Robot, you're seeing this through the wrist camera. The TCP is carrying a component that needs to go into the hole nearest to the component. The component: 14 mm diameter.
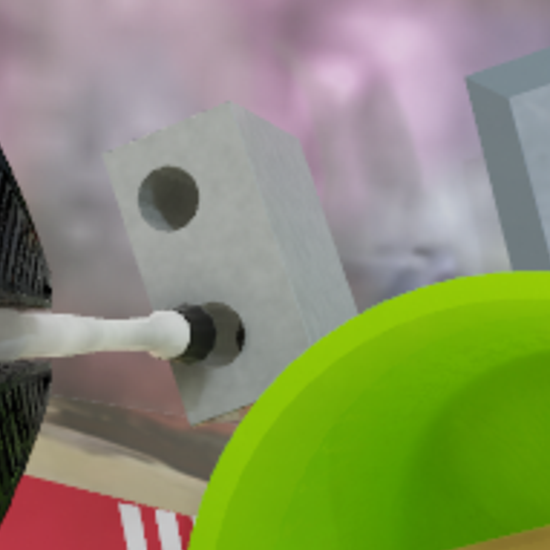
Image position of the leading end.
(189, 334)
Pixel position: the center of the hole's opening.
(213, 335)
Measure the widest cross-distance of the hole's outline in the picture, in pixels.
68 px
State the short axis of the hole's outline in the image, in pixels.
63 px
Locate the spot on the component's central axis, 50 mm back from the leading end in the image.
(88, 334)
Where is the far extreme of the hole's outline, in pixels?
(181, 334)
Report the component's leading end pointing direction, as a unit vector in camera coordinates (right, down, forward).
[0.18, 0.00, 0.98]
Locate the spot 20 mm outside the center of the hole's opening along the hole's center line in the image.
(178, 334)
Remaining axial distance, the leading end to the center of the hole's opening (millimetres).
3 mm
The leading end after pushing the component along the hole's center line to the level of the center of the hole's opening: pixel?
(195, 334)
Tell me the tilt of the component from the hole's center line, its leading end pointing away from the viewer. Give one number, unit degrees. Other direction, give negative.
1.0
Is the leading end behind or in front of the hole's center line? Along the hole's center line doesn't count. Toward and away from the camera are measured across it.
Behind
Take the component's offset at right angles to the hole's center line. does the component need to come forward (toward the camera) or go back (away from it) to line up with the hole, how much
forward, 4 mm
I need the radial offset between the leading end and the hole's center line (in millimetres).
4 mm
